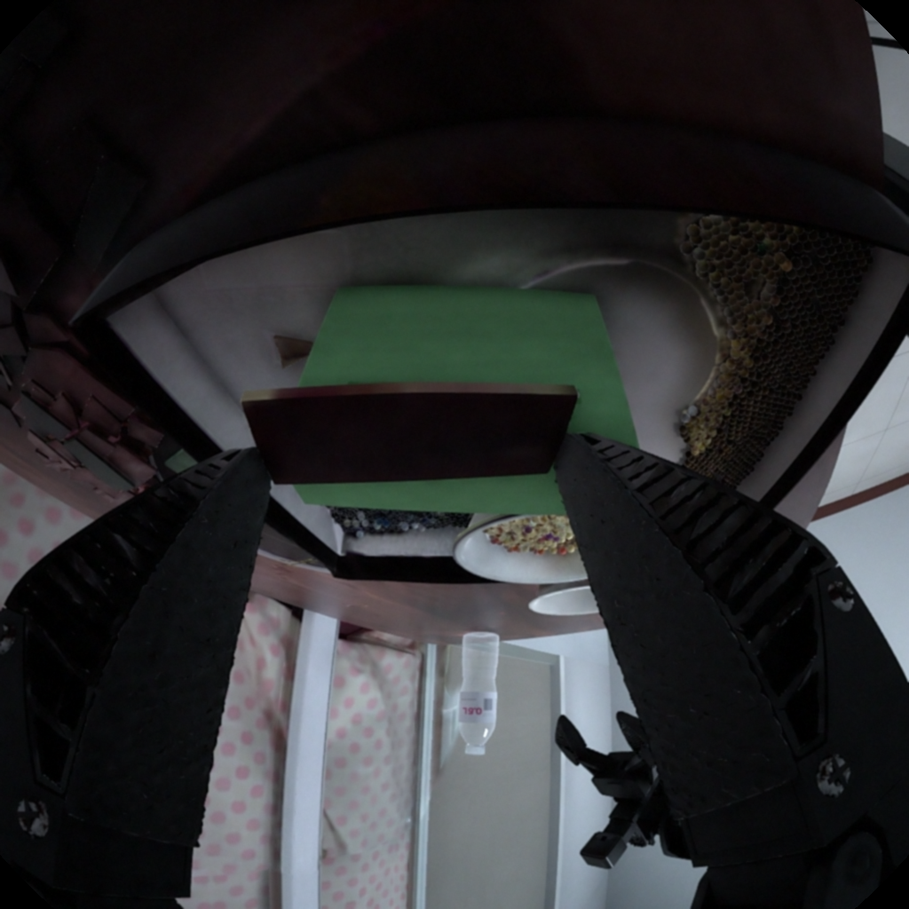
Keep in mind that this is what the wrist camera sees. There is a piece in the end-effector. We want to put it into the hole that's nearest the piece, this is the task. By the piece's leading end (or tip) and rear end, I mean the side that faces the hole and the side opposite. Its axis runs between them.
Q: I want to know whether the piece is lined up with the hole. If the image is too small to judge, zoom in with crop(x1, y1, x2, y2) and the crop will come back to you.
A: crop(60, 230, 610, 780)
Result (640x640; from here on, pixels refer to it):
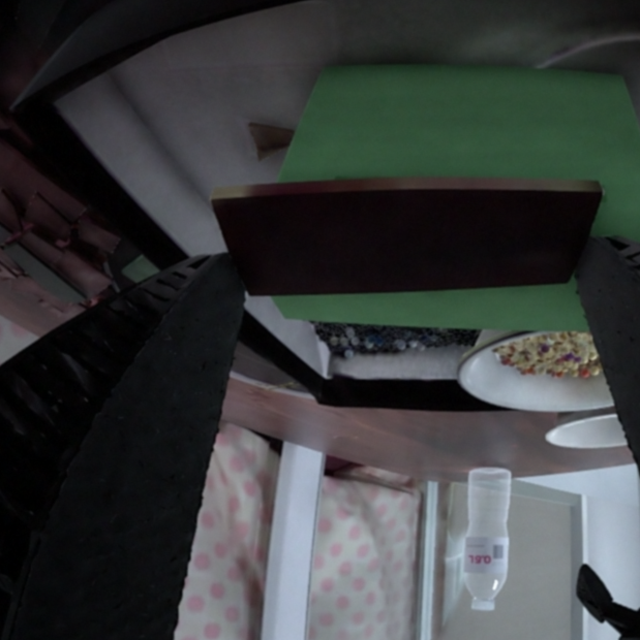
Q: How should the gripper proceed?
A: Swing the piece's rear end 4° left and 7° toward the camera, pivoting on its leading end. Twist it 7° clockwise, as seen from its rear end. Move the piece 13 mm right and 29 mm away from the camera. Then guide it straight in.
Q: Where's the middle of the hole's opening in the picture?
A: x=469, y=187
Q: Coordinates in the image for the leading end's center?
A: x=407, y=288
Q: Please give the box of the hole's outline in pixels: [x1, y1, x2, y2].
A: [330, 176, 607, 202]
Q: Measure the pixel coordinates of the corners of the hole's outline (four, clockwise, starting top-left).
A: x=335, y=176, x=604, y=184, x=607, y=202, x=330, y=193
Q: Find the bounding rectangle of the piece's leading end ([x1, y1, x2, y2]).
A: [249, 278, 566, 297]
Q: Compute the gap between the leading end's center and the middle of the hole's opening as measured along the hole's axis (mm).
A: 6 mm
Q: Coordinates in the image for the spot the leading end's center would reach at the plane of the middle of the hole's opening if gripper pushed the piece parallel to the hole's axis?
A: x=410, y=304
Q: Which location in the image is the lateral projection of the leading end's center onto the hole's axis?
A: x=469, y=168
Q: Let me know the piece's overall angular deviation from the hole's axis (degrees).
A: 8°
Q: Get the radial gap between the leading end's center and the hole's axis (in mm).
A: 32 mm
